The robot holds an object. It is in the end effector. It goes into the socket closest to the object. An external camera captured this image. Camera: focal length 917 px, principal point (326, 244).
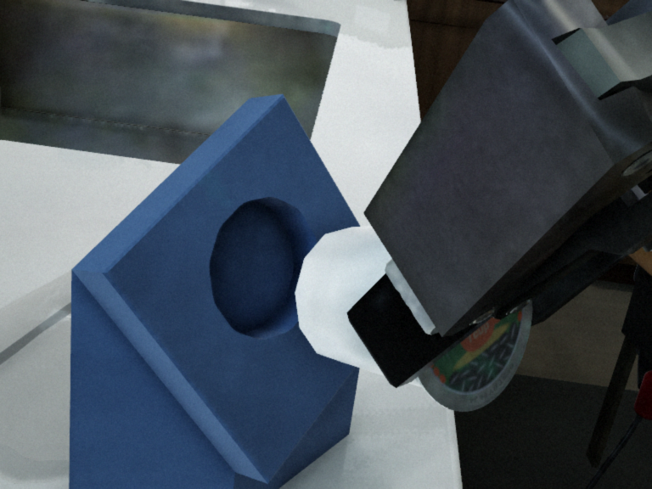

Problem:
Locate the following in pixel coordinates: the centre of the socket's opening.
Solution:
(267, 268)
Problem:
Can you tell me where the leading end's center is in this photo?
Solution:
(342, 294)
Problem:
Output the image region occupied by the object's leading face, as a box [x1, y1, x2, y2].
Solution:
[293, 228, 387, 360]
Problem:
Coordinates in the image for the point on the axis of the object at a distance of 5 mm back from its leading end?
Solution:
(355, 295)
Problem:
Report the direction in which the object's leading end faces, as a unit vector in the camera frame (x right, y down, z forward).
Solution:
[-0.69, -0.03, 0.72]
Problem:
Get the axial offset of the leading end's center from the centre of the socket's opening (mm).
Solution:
15 mm
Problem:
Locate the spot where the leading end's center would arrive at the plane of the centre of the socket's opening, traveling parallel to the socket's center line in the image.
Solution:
(306, 290)
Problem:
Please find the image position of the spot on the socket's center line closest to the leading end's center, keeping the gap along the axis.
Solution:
(303, 271)
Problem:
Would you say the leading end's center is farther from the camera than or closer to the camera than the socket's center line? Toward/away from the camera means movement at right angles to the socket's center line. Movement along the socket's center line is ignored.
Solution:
Farther
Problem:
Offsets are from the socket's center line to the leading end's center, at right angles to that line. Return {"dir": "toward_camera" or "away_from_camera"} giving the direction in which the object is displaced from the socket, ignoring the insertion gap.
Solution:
{"dir": "away_from_camera"}
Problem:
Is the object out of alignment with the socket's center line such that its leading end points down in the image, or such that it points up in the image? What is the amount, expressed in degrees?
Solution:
0 deg
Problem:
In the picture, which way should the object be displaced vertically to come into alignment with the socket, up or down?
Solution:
Up
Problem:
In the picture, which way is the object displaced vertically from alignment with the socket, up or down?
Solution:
Down
